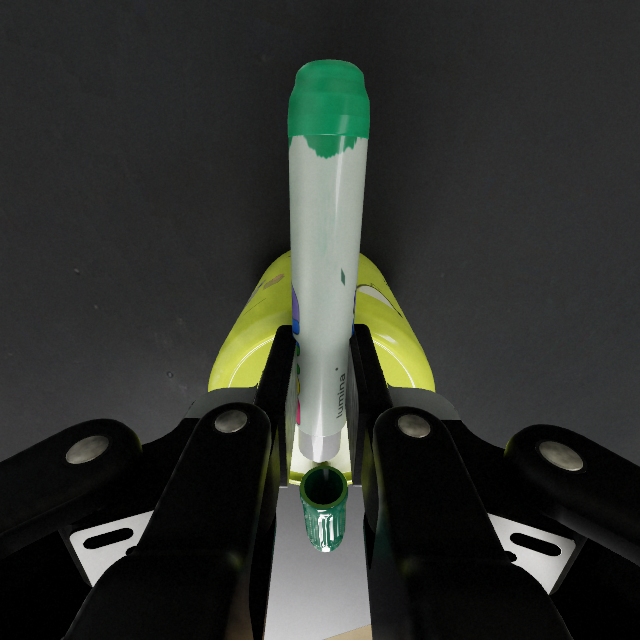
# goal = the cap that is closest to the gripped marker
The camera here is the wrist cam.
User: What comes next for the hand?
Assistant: Tilt the gripped marker's back end 3° left, pivoting on its leading end. Shift the gripped marker 0.001 m right and 0.006 m away from the camera. Then push it straight in.
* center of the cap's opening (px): (323, 485)
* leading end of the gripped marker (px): (318, 460)
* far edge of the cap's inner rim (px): (322, 468)
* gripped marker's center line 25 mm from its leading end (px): (320, 401)
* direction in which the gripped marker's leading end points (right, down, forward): [-0.02, 0.90, 0.43]
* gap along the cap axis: 0.021 m
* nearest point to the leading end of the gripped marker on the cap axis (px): (321, 445)
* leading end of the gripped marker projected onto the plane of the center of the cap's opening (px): (321, 501)
